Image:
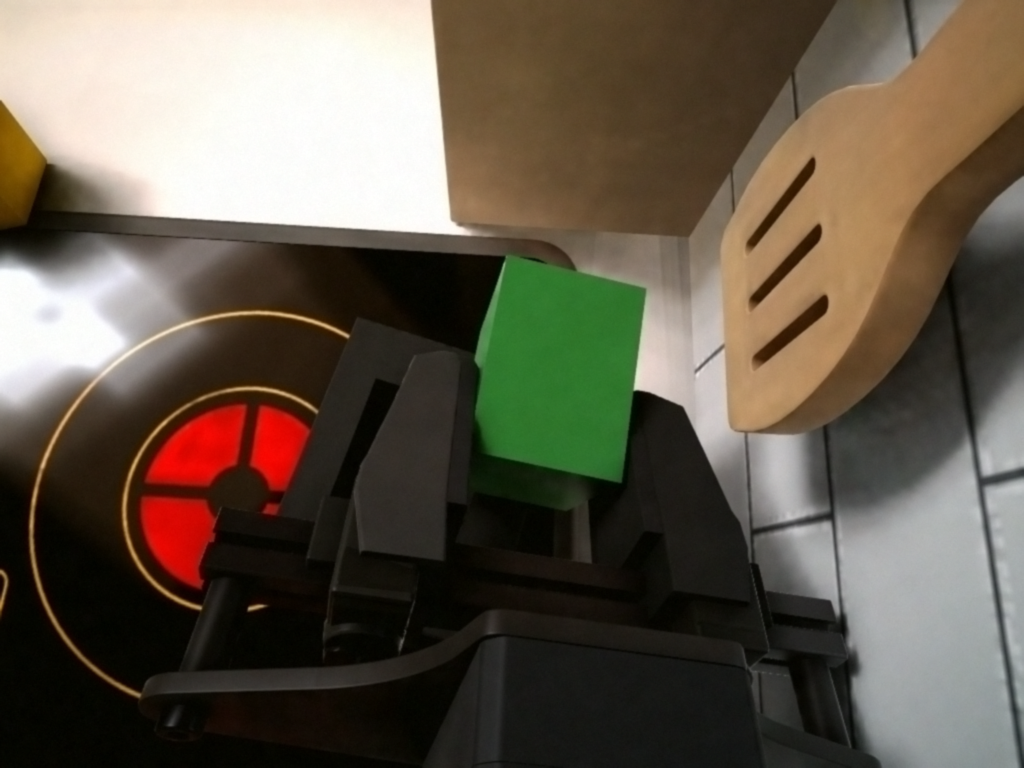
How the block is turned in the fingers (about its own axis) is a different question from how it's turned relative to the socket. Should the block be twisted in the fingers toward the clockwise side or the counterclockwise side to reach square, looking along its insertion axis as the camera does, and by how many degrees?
the counterclockwise side, 3 degrees
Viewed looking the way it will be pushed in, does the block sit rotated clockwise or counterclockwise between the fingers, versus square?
clockwise
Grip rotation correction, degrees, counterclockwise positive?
+3°
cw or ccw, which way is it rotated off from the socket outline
ccw
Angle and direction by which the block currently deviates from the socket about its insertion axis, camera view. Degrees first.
7° counterclockwise
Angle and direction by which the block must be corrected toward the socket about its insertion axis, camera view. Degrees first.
7° clockwise
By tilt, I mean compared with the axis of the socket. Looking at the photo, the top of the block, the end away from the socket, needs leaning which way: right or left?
left
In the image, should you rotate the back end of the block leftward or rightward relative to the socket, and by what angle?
Leftward, 6°
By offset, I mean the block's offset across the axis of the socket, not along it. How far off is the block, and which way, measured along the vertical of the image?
13.4 mm toward the top
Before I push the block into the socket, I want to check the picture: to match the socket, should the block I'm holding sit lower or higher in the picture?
lower
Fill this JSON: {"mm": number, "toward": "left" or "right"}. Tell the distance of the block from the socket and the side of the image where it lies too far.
{"mm": 25.7, "toward": "right"}
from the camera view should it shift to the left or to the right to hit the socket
to the left
